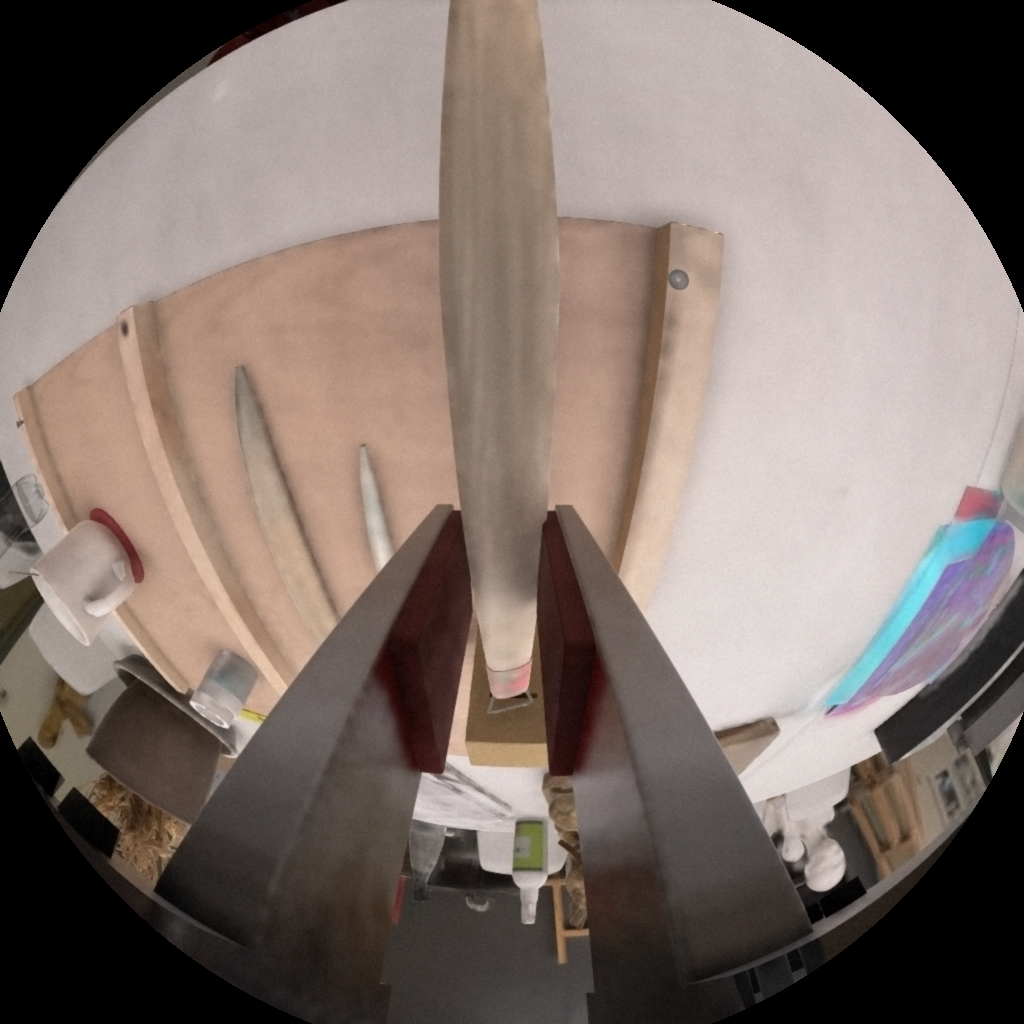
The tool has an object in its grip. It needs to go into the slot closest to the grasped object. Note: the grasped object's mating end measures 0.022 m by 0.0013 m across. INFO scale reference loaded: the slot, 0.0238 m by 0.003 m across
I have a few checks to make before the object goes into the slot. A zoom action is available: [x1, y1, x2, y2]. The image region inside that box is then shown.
[390, 550, 610, 770]
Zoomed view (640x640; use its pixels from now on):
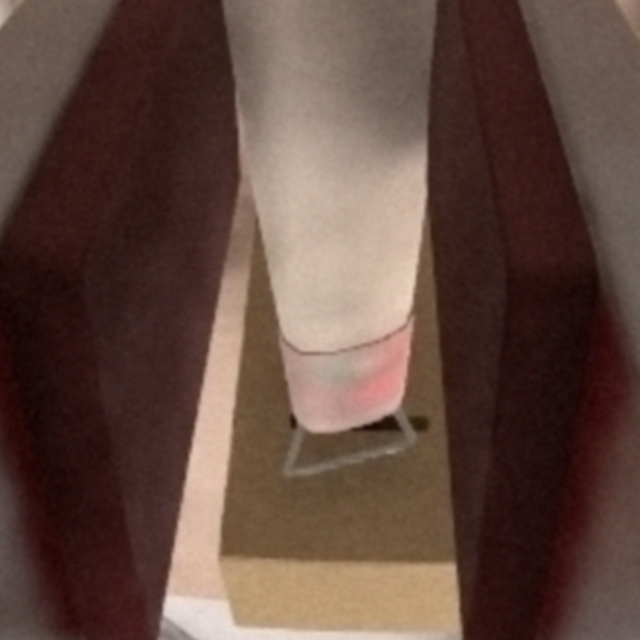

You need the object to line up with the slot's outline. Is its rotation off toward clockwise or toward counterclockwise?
It's off toward counterclockwise.

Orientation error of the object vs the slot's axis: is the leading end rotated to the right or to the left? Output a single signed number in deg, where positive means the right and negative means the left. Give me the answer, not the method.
0

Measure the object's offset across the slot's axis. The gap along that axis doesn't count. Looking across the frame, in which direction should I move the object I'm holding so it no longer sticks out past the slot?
To the right.

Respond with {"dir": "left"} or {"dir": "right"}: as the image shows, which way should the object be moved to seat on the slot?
{"dir": "right"}

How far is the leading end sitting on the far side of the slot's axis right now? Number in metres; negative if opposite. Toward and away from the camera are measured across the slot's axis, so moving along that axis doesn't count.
-0.0086

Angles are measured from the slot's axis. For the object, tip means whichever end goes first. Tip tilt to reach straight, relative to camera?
14° toward the camera.

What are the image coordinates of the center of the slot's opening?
(358, 423)

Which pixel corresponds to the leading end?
(350, 460)

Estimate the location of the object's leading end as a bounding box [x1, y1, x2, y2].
[287, 440, 412, 479]

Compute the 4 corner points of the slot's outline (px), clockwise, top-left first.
(287, 413), (430, 416), (430, 431), (286, 428)

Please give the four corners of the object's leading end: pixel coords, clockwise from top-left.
(287, 472), (410, 440), (412, 447), (288, 479)

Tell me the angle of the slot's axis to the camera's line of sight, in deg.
30

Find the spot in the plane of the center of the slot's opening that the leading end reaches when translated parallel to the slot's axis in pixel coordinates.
(349, 467)

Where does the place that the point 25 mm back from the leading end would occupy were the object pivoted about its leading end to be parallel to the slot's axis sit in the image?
(350, 381)

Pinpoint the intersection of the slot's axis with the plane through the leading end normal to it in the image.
(358, 415)
